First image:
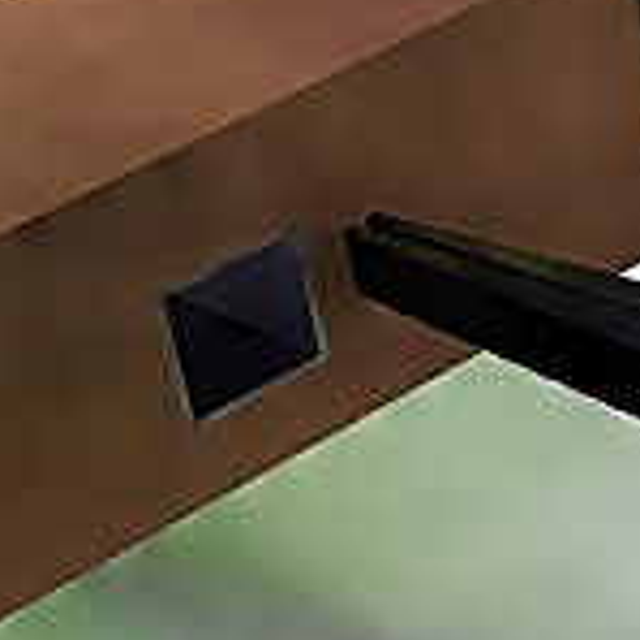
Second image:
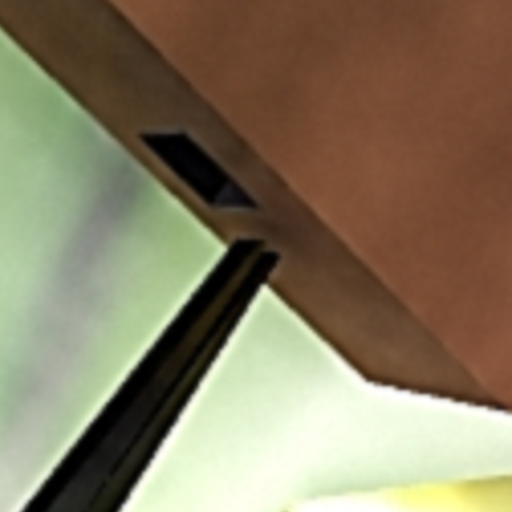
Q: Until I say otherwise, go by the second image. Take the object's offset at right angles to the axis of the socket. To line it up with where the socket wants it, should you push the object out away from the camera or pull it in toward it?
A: Pull in

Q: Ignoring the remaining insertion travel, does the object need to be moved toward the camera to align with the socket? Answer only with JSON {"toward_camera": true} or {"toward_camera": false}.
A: {"toward_camera": true}

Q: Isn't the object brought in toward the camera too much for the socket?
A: No

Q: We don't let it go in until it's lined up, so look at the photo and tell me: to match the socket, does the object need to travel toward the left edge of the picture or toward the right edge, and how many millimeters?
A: Toward the left edge, 9.3 mm

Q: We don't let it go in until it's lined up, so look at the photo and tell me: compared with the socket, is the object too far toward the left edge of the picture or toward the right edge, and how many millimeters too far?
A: Toward the right edge, 9.3 mm
